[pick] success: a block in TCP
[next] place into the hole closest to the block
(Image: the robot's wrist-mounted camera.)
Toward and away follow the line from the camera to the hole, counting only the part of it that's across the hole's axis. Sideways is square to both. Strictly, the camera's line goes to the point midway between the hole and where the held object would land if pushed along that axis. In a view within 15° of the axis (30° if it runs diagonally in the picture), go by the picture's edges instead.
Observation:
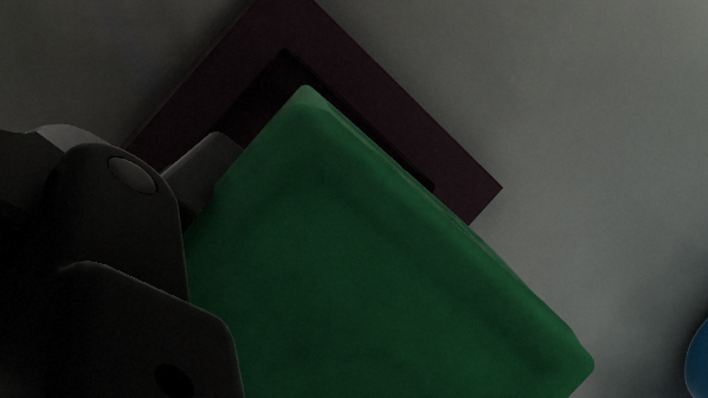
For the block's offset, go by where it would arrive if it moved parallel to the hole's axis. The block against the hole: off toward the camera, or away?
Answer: away
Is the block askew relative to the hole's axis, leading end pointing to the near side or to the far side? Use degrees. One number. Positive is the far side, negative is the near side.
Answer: 8
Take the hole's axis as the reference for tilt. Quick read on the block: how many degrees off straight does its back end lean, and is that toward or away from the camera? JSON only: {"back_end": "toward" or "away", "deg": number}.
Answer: {"back_end": "toward", "deg": 8}
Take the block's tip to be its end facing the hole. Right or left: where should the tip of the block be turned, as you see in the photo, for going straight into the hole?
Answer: left
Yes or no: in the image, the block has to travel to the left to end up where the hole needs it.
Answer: No
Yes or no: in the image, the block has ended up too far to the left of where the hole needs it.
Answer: Yes
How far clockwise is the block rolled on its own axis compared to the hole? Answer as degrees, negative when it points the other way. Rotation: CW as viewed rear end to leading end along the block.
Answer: -1
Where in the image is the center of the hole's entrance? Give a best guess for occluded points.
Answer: (292, 201)
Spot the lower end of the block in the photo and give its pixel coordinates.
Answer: (316, 261)
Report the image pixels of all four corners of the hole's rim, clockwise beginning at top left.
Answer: (284, 43), (438, 186), (299, 340), (130, 219)
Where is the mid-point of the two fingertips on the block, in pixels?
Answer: (330, 281)
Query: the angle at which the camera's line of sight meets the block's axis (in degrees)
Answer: 19 degrees
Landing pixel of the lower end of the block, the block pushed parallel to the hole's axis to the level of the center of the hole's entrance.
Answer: (291, 211)
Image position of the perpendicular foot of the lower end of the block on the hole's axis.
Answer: (318, 249)
